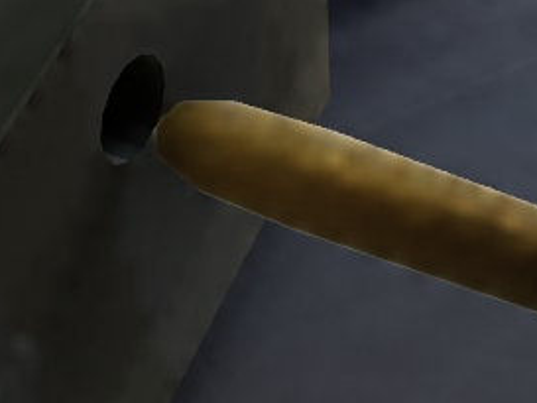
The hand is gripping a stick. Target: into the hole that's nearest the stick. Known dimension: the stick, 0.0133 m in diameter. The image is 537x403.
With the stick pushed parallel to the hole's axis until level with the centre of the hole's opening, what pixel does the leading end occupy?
(139, 119)

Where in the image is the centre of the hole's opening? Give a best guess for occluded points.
(134, 110)

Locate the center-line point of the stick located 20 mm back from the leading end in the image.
(295, 174)

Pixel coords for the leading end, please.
(161, 127)

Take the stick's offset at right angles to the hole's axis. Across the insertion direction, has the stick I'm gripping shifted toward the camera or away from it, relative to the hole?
It has shifted away from the camera.

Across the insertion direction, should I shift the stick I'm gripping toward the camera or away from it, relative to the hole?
I should shift it toward the camera.

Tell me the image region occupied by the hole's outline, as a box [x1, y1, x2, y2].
[100, 54, 164, 164]

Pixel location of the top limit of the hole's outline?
(154, 54)

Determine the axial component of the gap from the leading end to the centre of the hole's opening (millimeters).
4

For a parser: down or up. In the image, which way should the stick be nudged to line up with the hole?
up

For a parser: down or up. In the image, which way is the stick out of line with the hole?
down

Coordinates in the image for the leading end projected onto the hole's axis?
(156, 118)

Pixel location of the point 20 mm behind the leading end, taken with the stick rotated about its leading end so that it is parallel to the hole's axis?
(295, 174)
